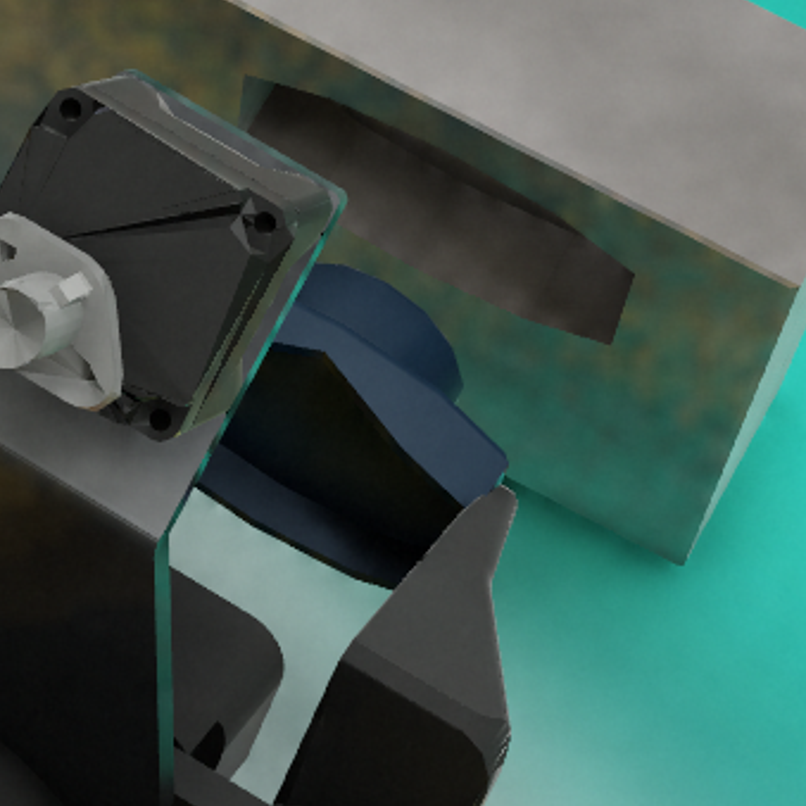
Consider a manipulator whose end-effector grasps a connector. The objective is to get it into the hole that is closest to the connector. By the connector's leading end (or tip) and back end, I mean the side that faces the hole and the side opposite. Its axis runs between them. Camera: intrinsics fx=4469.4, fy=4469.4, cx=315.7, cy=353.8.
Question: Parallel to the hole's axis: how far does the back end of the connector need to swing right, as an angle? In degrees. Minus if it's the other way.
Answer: 5
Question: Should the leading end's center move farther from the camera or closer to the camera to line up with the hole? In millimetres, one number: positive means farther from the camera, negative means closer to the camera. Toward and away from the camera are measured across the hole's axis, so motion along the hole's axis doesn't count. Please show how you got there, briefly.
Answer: Leading end at (368, 334), hole at (429, 211)
Gap along the axis ≈ 17.9 mm
Pushed straight in, it lands at (434, 222)
Its miss has a component of 7.2 px farther from the camera
Scale that way ≈ 3.32 px/mm
Offset = 7.2 / 3.32 = 2.2 mm
Answer: -2.2
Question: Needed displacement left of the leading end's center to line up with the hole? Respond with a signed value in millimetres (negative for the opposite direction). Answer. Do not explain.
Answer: 1.3
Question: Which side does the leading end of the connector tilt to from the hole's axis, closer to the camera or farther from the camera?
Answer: farther
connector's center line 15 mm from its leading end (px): (310, 410)
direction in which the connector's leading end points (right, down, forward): [0.49, -0.63, 0.61]
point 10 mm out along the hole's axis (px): (393, 273)
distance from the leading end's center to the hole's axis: 2.5 mm
